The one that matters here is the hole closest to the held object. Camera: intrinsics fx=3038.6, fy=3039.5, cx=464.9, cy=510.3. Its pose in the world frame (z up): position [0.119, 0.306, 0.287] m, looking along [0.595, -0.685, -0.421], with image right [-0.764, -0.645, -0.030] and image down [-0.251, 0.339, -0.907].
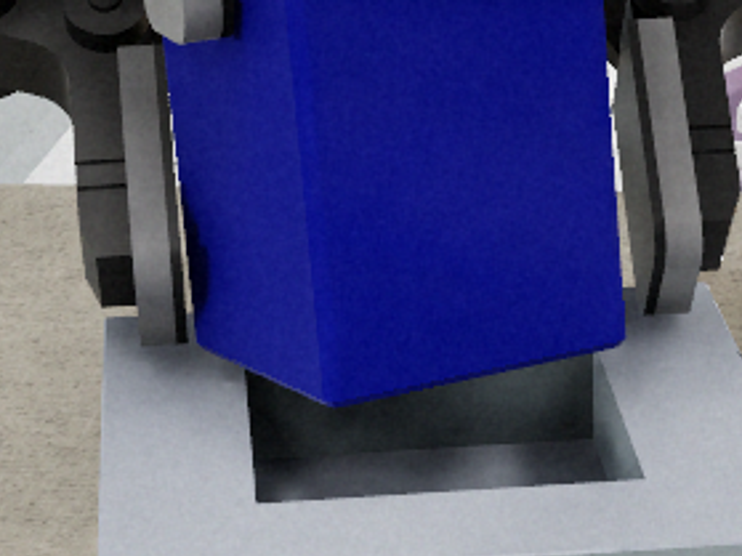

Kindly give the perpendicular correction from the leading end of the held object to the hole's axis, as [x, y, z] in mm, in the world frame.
[-11.0, 7.3, 0.0]
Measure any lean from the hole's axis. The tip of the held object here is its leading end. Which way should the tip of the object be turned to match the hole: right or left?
Left
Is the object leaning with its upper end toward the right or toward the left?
Its upper end is leaning toward the left.
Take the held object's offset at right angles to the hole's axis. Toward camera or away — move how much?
12.7 mm toward the camera.
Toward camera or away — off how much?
12.7 mm away from the camera.
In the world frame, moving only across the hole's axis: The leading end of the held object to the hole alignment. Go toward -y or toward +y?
+y
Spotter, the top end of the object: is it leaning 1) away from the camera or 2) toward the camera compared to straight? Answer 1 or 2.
1
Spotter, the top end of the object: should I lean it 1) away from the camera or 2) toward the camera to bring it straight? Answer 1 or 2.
2
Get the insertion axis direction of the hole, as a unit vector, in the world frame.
[0.00, 0.00, -1.00]
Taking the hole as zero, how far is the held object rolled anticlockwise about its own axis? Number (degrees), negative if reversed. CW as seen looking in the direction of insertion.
23
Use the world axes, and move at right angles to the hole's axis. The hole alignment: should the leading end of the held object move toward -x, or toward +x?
-x
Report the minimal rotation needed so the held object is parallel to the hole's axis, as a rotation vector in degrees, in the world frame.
[-4, -7, 0]
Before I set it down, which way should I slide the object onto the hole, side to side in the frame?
Right
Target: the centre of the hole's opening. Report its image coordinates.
[434, 417]
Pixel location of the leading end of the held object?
[407, 346]
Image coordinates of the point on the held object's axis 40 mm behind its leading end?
[380, 53]
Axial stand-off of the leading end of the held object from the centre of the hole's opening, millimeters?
5.1 mm
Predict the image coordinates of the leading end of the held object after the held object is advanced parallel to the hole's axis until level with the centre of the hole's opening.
[408, 381]
